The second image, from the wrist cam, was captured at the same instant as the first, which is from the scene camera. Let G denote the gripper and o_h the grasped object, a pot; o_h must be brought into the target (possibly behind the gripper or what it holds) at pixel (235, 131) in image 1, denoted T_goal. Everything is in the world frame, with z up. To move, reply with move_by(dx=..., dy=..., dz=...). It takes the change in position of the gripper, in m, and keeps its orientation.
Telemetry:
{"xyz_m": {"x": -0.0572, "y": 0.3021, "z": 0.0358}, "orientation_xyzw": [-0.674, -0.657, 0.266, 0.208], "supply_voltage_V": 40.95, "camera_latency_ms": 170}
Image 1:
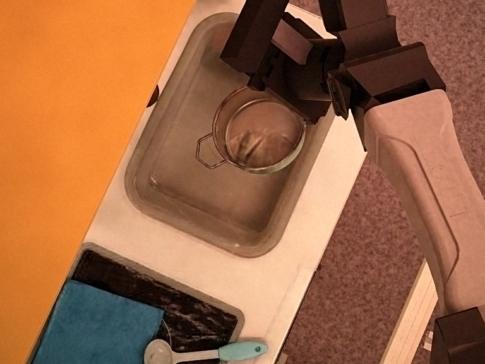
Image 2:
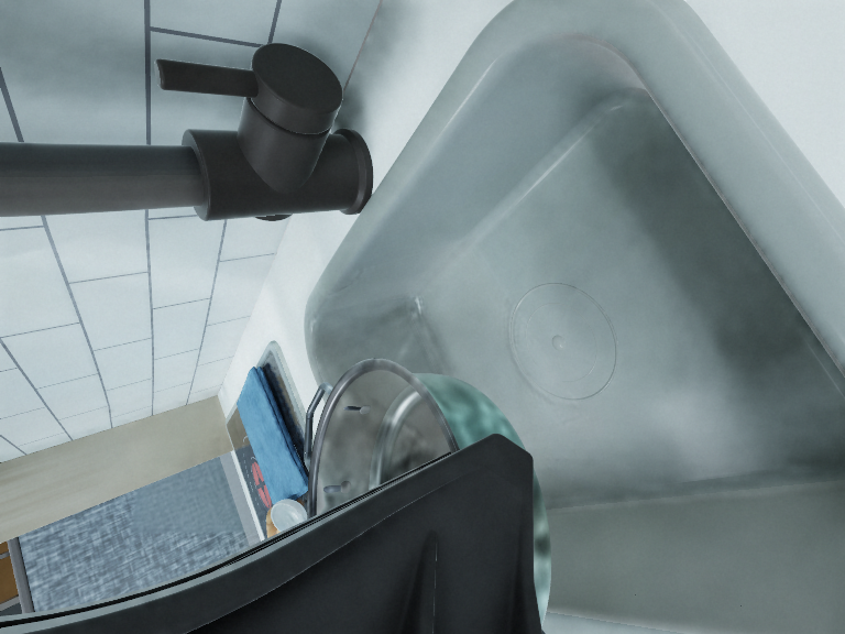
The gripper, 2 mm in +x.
move_by(dx=0.0020, dy=0.0000, dz=0.0000)
